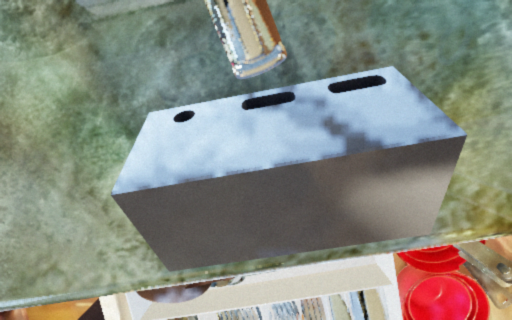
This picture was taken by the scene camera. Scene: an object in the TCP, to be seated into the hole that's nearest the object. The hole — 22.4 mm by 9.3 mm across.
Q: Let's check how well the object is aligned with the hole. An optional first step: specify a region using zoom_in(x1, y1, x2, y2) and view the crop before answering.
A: zoom_in(190, 0, 350, 160)
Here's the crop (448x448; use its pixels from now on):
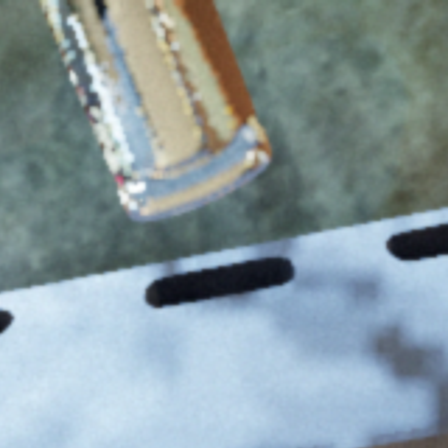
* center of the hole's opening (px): [218, 281]
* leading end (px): [206, 200]
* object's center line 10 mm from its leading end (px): [177, 128]
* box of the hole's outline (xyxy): [143, 256, 295, 307]
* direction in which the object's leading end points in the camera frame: [0.39, 0.76, 0.52]
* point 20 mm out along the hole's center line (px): [195, 144]
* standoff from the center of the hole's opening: 12 mm
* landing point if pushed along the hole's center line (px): [220, 282]
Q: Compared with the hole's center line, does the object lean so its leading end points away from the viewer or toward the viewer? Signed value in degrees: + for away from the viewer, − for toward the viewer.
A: -6
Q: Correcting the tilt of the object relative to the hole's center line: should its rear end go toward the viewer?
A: yes
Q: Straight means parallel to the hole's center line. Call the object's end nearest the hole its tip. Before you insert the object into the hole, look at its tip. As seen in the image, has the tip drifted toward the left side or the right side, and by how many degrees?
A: The right side, 12 degrees
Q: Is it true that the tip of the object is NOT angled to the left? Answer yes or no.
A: yes
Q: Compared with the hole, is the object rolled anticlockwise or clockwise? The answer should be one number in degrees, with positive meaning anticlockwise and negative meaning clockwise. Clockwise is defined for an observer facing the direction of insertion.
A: +2
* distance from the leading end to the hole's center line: 0 mm
